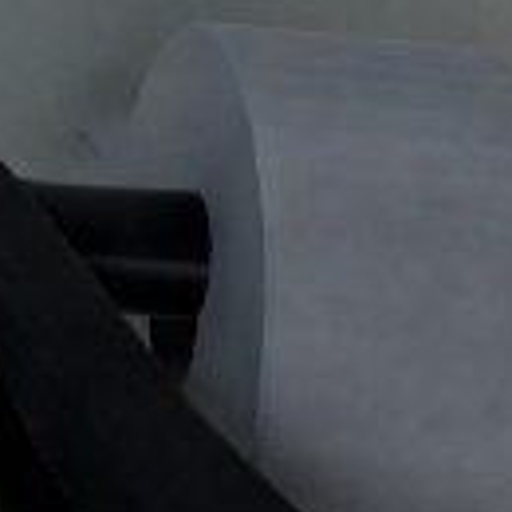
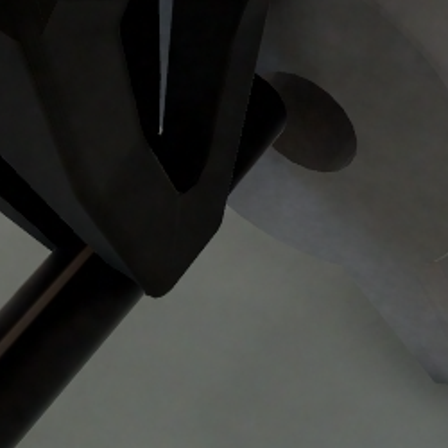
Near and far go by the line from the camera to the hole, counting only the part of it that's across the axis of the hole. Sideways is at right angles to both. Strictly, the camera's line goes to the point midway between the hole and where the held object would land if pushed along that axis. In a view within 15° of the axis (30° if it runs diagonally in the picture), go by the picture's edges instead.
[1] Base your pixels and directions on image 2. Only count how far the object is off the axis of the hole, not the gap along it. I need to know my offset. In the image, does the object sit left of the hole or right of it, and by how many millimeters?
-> Left of it, 6.8 mm
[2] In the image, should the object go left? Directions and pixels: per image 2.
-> No
